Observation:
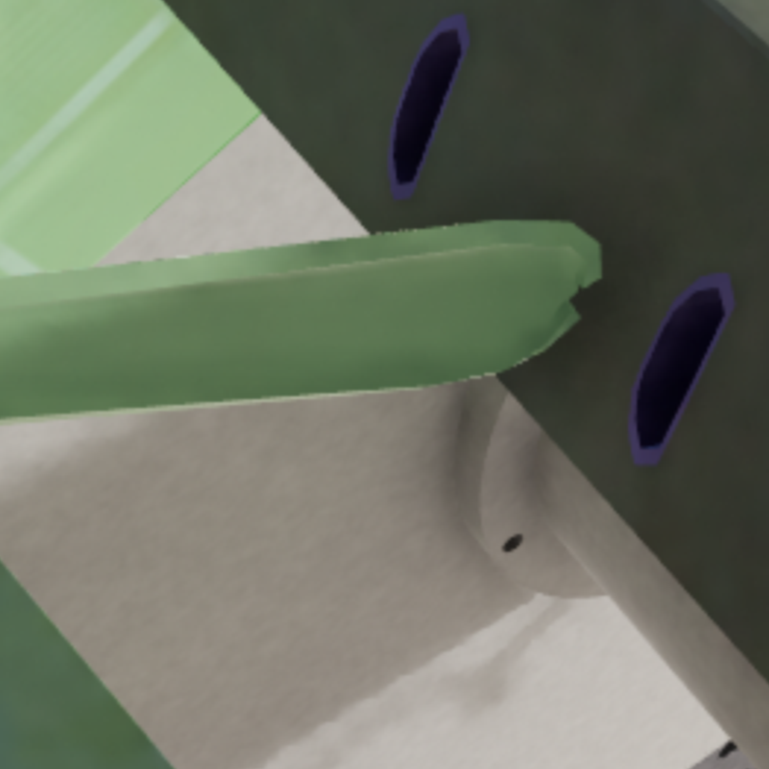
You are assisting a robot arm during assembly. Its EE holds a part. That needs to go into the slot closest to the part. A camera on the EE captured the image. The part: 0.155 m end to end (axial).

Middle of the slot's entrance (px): (673, 364)
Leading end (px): (581, 288)
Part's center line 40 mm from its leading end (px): (129, 334)
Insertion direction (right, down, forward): [0.77, -0.13, 0.62]
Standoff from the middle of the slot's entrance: 9.0 mm
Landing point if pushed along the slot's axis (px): (666, 271)
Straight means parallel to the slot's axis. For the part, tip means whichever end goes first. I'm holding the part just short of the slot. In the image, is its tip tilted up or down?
Down
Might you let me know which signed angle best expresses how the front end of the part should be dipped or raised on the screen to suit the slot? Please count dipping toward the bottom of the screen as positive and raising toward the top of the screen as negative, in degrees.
-4°
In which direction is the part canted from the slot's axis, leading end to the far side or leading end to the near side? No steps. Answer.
Far side
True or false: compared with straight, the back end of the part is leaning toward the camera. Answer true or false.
true
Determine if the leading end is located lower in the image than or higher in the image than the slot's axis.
Higher
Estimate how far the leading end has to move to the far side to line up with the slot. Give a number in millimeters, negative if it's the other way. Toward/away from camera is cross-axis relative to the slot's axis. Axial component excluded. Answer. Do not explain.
1.5
